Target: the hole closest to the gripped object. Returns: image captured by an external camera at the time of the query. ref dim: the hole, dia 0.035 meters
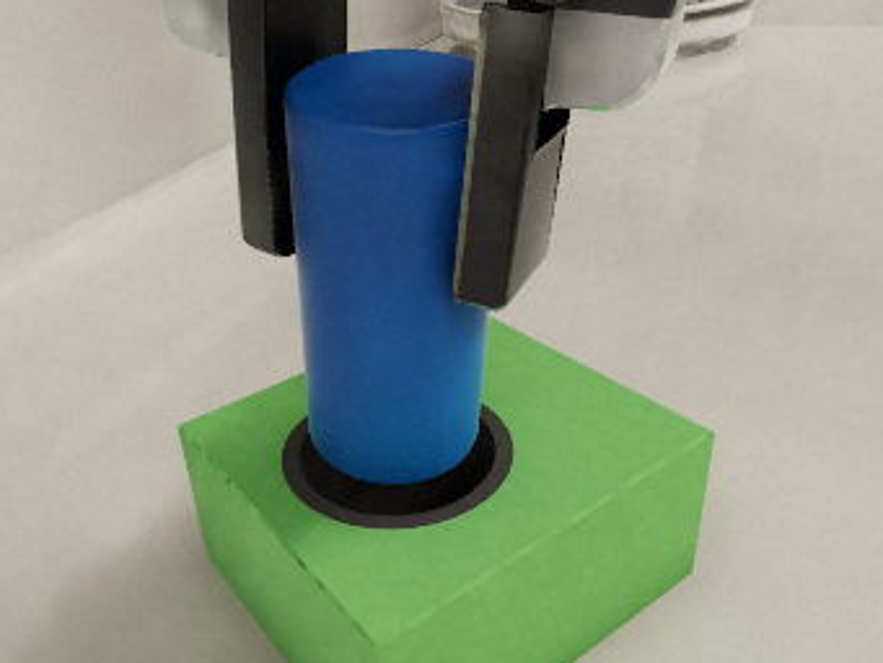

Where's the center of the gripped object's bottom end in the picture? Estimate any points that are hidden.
(393, 423)
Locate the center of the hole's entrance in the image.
(396, 447)
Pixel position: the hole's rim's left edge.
(298, 454)
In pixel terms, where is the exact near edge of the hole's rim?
(401, 515)
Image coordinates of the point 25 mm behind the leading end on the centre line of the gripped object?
(394, 307)
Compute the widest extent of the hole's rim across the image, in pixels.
197 px
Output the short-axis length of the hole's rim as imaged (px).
122 px
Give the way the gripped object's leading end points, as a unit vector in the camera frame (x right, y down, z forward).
[0.01, 0.80, 0.60]
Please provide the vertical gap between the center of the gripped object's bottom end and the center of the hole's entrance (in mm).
5 mm
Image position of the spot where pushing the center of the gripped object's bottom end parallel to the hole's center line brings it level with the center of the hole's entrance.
(394, 447)
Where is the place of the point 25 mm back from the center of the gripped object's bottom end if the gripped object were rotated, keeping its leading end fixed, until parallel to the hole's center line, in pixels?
(383, 297)
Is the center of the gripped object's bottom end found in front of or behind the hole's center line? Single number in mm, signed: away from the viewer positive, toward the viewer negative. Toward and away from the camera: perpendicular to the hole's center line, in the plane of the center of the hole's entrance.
0
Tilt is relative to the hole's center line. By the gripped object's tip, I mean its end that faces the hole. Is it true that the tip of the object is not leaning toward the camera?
Yes
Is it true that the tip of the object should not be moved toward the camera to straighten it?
No
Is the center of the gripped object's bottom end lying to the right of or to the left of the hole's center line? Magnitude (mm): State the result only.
0 mm
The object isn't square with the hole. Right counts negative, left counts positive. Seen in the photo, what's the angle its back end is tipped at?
-3°
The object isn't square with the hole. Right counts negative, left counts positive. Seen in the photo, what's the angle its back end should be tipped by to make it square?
3°
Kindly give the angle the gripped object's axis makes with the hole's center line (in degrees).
8°
